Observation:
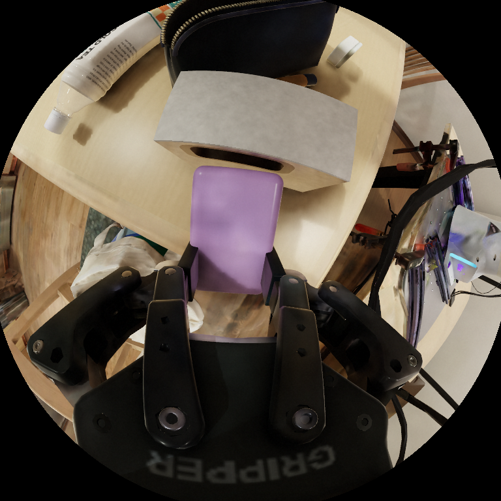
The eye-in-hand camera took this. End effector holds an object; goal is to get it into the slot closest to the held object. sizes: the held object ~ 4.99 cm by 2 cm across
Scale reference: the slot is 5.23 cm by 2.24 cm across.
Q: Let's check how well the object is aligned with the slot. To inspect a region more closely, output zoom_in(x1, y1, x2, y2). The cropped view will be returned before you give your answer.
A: zoom_in(110, 100, 360, 350)
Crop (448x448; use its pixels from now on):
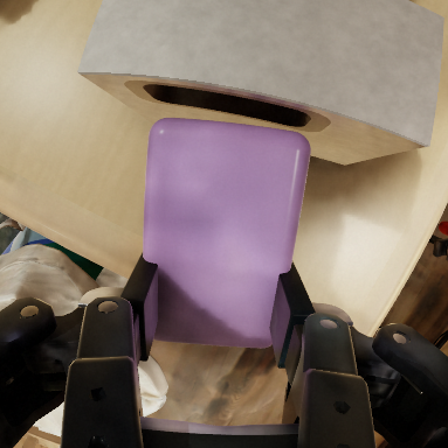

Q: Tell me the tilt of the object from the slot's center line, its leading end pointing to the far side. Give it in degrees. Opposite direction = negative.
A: -8

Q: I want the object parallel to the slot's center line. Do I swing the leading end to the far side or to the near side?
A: Far side

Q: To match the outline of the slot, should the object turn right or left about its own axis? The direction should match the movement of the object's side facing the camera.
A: Left

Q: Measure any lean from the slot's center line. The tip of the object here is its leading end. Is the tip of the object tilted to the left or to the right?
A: The tip is tilted to the left.

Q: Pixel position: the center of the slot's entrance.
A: [226, 104]

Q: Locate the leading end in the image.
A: [232, 123]

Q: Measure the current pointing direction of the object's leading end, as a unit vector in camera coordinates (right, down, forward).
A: [0.13, -0.92, -0.38]

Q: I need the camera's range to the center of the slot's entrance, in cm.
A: 10.5 cm

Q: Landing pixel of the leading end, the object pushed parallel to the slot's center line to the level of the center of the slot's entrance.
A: [236, 106]

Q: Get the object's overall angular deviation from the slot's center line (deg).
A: 10 degrees
